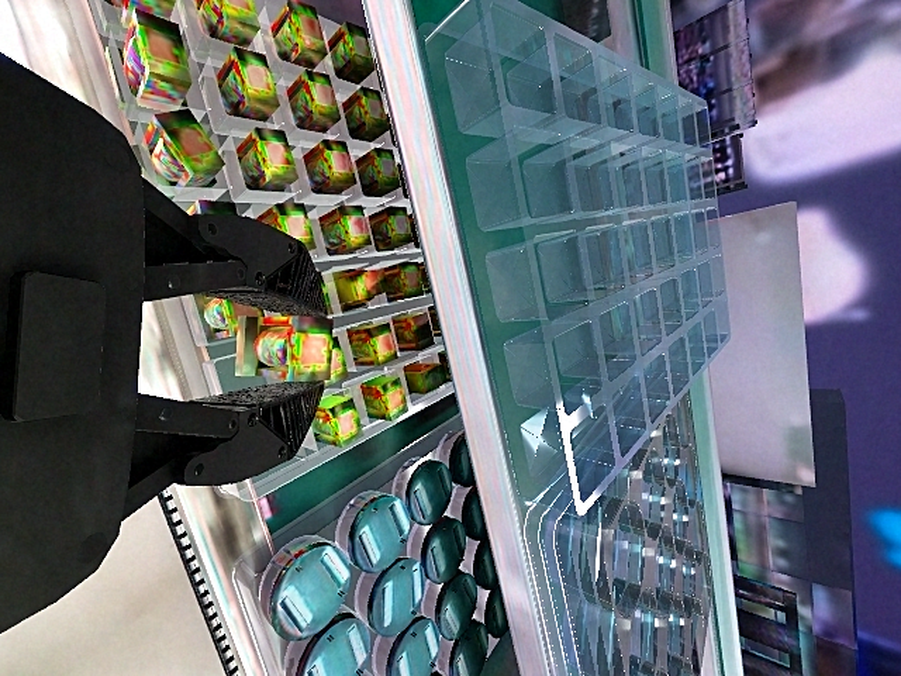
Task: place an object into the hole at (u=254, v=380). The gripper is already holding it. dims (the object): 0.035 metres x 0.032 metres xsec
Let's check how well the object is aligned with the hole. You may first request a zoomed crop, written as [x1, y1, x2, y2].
[150, 200, 360, 410]
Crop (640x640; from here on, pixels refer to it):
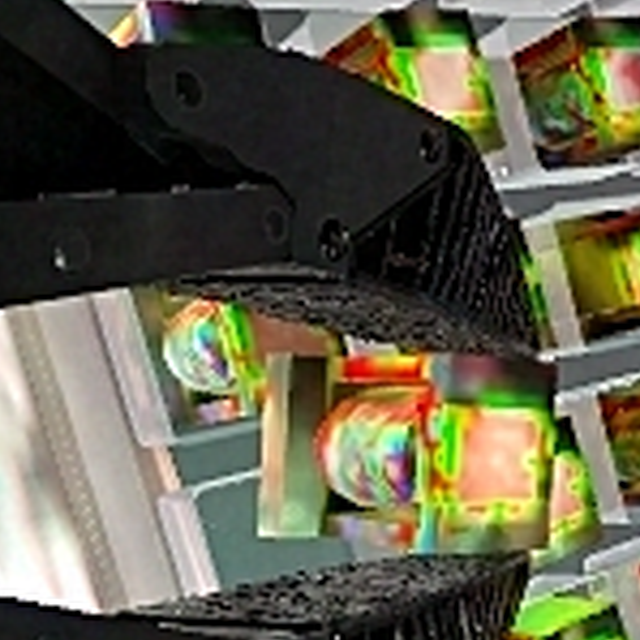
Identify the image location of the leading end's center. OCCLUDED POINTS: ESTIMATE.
(348, 445)
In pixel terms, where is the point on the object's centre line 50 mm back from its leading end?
(494, 454)
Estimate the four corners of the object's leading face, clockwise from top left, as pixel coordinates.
(266, 372), (427, 384), (421, 511), (258, 514)
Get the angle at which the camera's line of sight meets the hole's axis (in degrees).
20°
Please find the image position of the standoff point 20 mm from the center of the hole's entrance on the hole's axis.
(355, 553)
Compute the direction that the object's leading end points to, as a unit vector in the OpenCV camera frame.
[-0.80, -0.02, 0.61]
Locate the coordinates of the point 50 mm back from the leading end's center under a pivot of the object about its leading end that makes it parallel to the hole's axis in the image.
(470, 432)
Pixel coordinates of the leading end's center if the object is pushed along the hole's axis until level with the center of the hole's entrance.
(280, 453)
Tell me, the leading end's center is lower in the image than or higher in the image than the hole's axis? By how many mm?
Higher, 21.5 mm
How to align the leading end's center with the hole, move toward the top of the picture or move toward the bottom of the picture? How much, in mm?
Down, 21.5 mm
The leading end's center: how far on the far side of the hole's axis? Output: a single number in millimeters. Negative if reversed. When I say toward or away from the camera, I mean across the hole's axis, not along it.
-7.7
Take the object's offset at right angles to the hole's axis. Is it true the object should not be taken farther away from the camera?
No
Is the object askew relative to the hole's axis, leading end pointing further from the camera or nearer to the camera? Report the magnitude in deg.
Nearer, 5°
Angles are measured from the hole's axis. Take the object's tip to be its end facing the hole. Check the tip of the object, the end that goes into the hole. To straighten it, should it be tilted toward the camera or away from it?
Away from it
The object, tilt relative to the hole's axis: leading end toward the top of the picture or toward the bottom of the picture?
Up
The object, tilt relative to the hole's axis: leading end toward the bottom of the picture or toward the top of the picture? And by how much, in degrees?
Up, 4°
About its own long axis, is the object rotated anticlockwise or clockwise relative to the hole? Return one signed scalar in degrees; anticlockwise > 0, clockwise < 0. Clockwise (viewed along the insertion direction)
-16
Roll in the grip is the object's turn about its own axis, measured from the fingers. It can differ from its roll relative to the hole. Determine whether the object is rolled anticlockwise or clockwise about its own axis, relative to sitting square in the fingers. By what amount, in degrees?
0°
